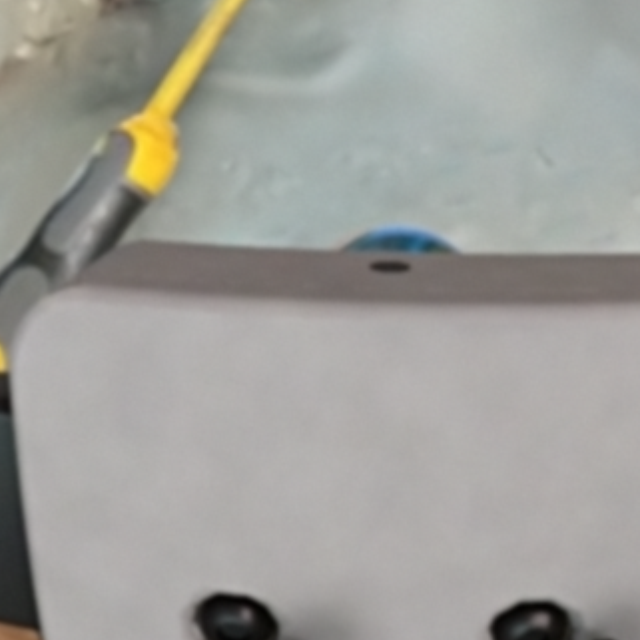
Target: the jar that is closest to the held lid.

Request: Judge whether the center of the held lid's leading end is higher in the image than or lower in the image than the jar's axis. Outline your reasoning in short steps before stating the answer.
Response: Leading end at [398, 314], jar at [375, 286]
Gap along the axis ≈ 28.9 mm
Pushed straight on, it lands at [399, 328]
Its miss has a component of 41.2 px toward the bottom of the picture
Scale that way ≈ 4.48 px/mm
Offset = 41.2 / 4.48 = 9.2 mm
Answer: lower

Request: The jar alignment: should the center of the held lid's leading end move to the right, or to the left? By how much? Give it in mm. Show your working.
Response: Leading end at [398, 314], jar at [375, 286]
Gap along the axis ≈ 28.9 mm
Pushed straight on, it lands at [399, 328]
Its miss has a component of 24.4 px to the right
Scale that way ≈ 4.59 px/mm
Offset = 24.4 / 4.59 = 5.3 mm
Answer: left, 5.3 mm

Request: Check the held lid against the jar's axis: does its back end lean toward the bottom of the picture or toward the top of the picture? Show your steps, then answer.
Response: Leading end at [398, 314]
10 mm back along its center line: [399, 324]
If it were straight, that would be at [398, 308]
The difference has a component of 15.5 px toward the bottom of the picture
At about 5.56 px/mm, that's 15.5 / 5.56 = 2.8 mm
Its back end leans asin(2.8 / 10) = 16° that way, so its leading end points toward the top of the picture
Answer: down

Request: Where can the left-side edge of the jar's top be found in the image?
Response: [313, 285]

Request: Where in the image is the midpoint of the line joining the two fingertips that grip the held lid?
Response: [400, 270]

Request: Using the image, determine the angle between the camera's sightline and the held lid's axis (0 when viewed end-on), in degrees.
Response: 10°
